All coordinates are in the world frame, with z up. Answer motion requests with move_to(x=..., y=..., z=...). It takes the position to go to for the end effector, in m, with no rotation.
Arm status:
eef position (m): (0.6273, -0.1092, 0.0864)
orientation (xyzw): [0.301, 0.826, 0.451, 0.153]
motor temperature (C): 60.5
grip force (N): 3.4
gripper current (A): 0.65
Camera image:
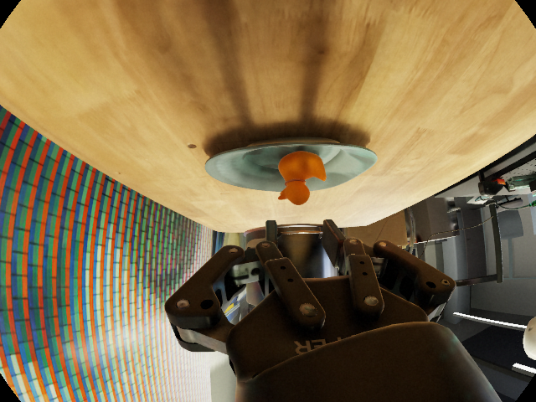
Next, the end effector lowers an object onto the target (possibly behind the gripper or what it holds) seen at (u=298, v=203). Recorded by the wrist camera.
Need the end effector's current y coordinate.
-0.1092

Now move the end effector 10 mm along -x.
move_to(x=0.6173, y=-0.1092, z=0.0864)
